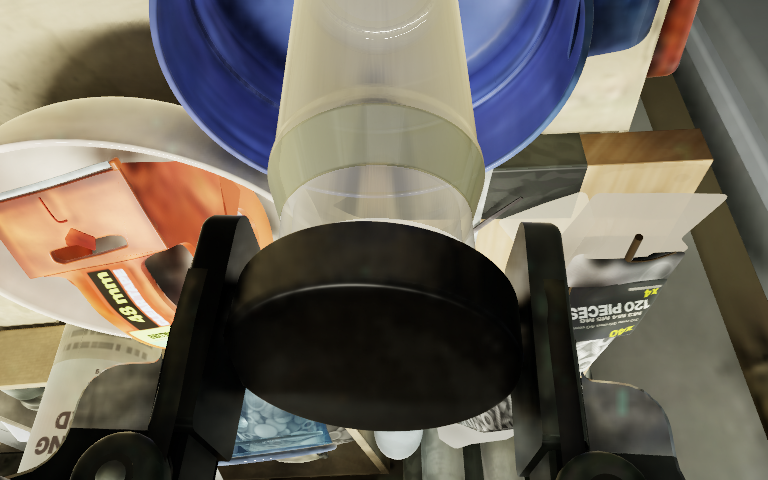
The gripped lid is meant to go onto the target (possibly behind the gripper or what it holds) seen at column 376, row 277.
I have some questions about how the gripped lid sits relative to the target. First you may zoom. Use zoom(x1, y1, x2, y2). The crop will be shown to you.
zoom(90, 60, 510, 480)
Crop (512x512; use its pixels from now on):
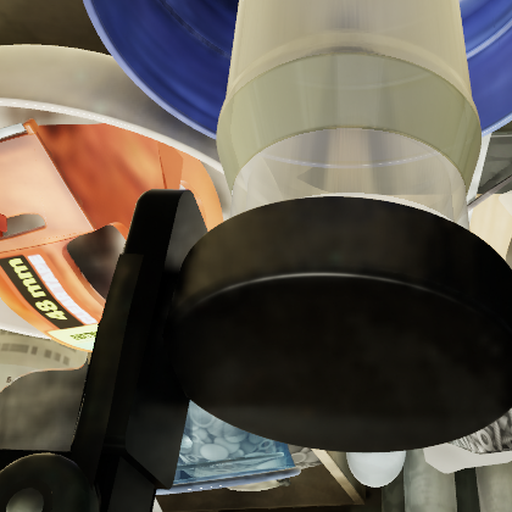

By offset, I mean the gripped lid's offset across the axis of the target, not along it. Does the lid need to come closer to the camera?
No.

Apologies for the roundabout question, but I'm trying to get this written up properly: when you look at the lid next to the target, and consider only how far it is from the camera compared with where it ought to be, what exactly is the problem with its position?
It's too close to the camera

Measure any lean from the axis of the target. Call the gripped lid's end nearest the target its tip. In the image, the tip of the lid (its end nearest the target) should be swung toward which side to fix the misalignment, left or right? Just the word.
left

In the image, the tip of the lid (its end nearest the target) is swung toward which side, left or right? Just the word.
right

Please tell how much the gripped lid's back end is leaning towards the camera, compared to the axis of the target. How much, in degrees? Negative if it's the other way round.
7
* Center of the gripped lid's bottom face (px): [349, 310]
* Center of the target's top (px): [349, 264]
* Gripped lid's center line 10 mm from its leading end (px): [344, 371]
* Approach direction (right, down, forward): [-0.01, -0.83, 0.56]
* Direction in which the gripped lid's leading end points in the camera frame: [0.06, -0.75, 0.66]
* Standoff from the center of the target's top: 11.8 mm
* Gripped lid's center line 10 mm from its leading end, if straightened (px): [349, 375]
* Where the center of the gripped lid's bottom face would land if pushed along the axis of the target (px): [349, 242]
